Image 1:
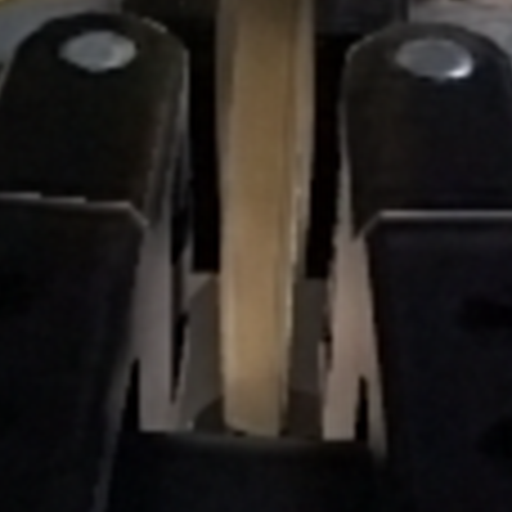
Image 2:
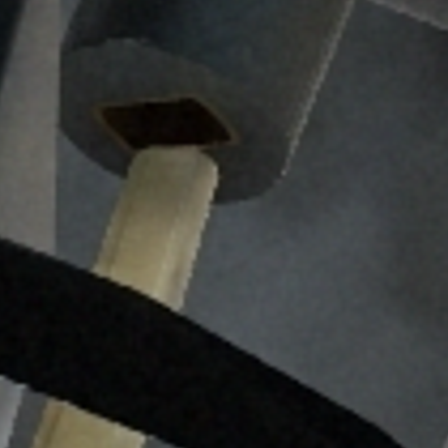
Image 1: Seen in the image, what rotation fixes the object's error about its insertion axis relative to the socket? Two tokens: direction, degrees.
anticlockwise 16
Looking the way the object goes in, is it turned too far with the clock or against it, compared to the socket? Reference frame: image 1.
With it
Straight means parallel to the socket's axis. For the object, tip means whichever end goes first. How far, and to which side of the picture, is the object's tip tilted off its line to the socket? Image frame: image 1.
4° to the right
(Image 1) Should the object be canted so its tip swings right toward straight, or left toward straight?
Left
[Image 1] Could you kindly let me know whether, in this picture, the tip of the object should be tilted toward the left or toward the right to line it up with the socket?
The tip should be tilted toward the left.
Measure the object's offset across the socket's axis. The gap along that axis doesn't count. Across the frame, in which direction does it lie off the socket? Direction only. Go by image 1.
left
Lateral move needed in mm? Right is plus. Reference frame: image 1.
3.0 mm
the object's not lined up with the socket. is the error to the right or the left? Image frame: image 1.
to the left
